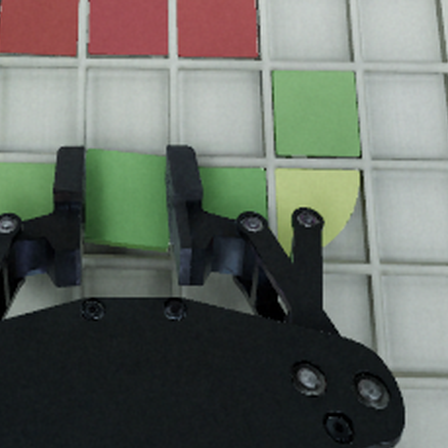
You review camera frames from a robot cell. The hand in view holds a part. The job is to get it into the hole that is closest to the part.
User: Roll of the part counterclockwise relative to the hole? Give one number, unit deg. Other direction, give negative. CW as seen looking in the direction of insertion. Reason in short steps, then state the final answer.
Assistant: Across its leading end, its midline runs from (81, 194) to (170, 205)
Matched to the hole, that would run from (81, 199) to (170, 200)
So it's rolled about 5° clockwise
Answer: -5
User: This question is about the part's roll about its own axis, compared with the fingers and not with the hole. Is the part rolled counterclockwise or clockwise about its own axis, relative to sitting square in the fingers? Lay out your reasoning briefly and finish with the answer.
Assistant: Across its leading end, its midline runs from (81, 194) to (170, 205)
Square in the fingers, that would run from (81, 200) to (170, 199)
So it's rolled about 7° clockwise
Answer: clockwise
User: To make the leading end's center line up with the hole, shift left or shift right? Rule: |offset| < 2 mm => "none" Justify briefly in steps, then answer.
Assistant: Leading end at (125, 199), hole at (127, 211)
Gap along the axis ≈ 9.2 mm
Pushed straight in, it lands at (125, 194)
Its miss has a component of 1.9 px left
Scale that way ≈ 3.3 px/mm
Offset = 1.9 / 3.3 = 0.6 mm
Answer: none
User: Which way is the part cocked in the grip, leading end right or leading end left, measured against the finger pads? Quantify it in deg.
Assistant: Hard to tell from this view: somewhere between 9° left and 27° right. A closer look or another angle would help.
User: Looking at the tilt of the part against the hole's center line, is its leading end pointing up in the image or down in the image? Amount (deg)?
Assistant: Unclear from this view: somewhere between 4° down and 34° down. A closer look or another angle would help.
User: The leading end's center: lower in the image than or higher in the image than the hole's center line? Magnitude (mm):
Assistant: higher, 4.6 mm
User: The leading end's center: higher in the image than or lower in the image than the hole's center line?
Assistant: higher
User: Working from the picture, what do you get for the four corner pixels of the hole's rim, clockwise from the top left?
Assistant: (83, 163), (171, 165), (171, 259), (82, 257)
